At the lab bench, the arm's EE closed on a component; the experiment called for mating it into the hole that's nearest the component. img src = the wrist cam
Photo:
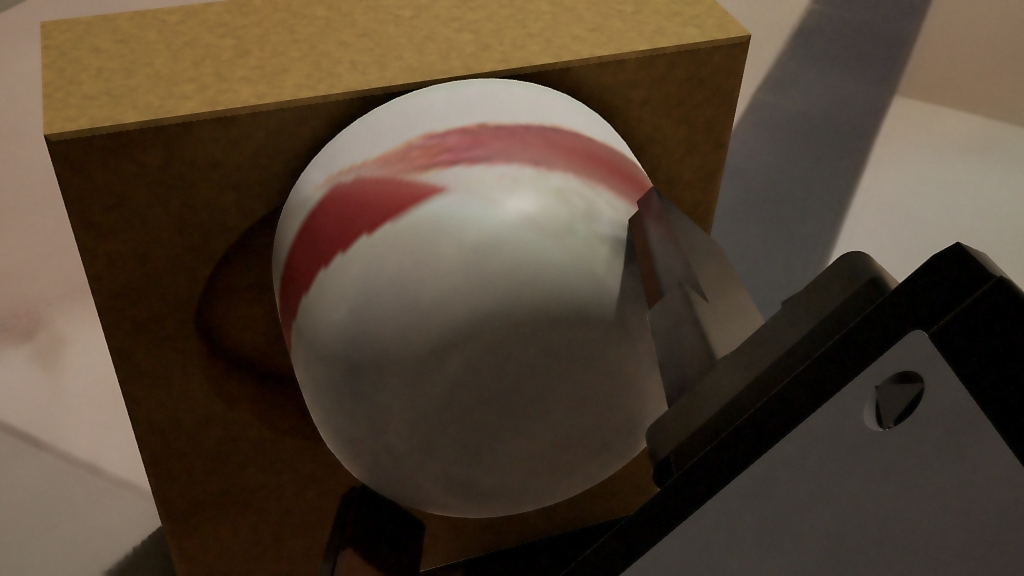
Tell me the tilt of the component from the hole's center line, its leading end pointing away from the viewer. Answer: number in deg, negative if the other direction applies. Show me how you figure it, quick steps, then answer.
Leading end at (463, 247)
50 mm back along its center line: (536, 420)
If it were straight, that would be at (550, 423)
The difference has a component of 8.5 px toward the viewer
At about 3.61 px/mm, that's 8.5 / 3.61 = 2.4 mm
Its tail end leans asin(2.4 / 50) = 3° that way, so its leading end points away from the viewer
Answer: 3

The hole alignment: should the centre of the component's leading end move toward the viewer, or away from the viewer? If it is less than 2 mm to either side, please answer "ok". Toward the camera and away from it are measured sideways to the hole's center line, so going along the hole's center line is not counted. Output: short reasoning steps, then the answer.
Leading end at (463, 247), hole at (377, 318)
Gap along the axis ≈ 8.5 mm
Pushed straight in, it lands at (451, 222)
Its miss has a component of 59.3 px toward the viewer
Scale that way ≈ 3.44 px/mm
Offset = 59.3 / 3.44 = 17.2 mm
Answer: Away

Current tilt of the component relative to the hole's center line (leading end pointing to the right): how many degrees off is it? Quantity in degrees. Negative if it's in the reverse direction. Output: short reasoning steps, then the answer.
Leading end at (463, 247)
50 mm back along its center line: (536, 420)
If it were straight, that would be at (550, 423)
The difference has a component of 12.6 px to the left
At about 5.87 px/mm, that's 12.6 / 5.87 = 2.1 mm
Its tail end leans asin(2.1 / 50) = 2° that way, so its leading end points to the right
Answer: 2

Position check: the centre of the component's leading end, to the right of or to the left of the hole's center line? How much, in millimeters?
22.7 mm right

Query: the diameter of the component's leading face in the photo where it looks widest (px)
380

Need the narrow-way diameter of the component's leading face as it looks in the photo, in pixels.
294

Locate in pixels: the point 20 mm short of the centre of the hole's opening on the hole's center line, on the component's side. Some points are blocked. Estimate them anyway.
(400, 381)

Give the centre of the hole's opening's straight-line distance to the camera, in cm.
23.3 cm
